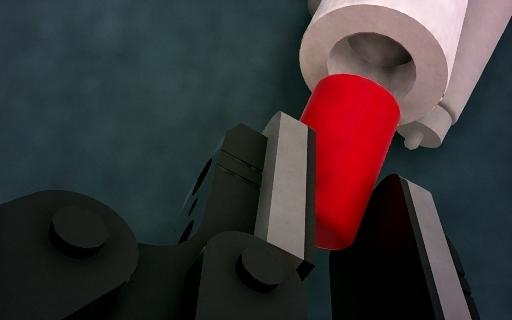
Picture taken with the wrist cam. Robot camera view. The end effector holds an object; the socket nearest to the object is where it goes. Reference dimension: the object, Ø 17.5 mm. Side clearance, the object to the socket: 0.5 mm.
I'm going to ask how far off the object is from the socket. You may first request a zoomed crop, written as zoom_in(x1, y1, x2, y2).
zoom_in(240, 0, 510, 270)
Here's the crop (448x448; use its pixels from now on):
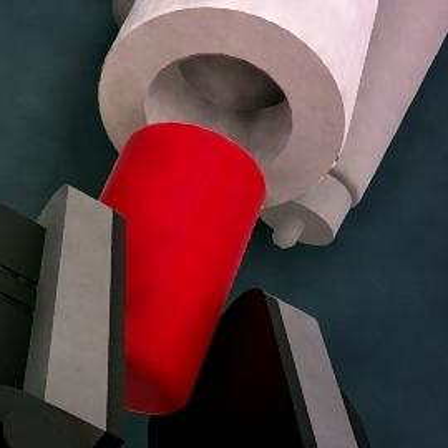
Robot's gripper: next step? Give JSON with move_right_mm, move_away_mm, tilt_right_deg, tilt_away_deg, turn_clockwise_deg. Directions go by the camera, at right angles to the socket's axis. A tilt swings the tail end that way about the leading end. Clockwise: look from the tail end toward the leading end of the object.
{"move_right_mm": 0.2, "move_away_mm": 0.1, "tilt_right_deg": 2, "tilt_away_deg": -17, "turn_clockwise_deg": 0}
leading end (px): (197, 164)
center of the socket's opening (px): (216, 116)
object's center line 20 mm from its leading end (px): (136, 308)
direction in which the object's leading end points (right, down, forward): [0.40, -0.83, 0.39]
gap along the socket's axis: 9.6 mm
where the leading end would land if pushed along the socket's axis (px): (215, 116)
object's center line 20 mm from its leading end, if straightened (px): (151, 283)
